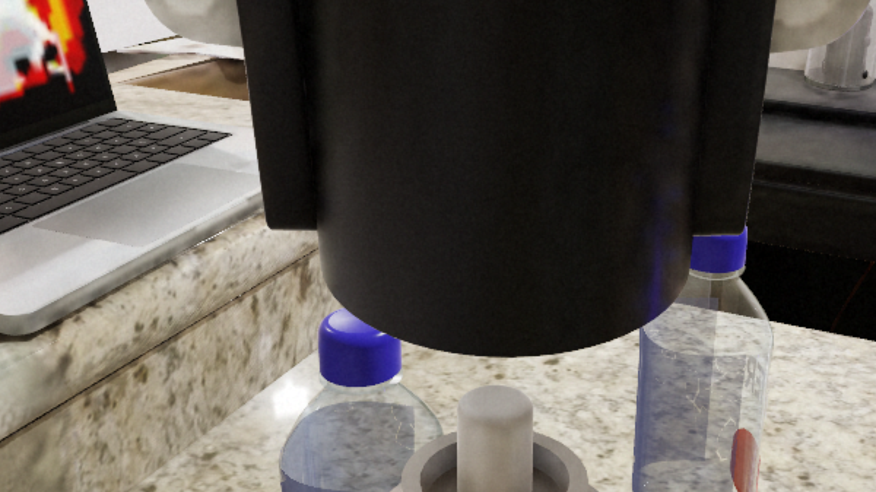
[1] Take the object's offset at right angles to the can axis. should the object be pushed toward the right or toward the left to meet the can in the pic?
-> toward the left
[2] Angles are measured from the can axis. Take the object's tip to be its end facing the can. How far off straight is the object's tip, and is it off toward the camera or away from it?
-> 8°, away from the camera
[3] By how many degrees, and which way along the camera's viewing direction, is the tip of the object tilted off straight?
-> 8° away from the camera
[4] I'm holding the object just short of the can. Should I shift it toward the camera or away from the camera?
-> I should shift it away from the camera.
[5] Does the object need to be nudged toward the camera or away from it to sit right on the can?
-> Away from it
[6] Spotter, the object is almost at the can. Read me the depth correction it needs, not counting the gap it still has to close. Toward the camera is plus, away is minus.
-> -6.2 mm
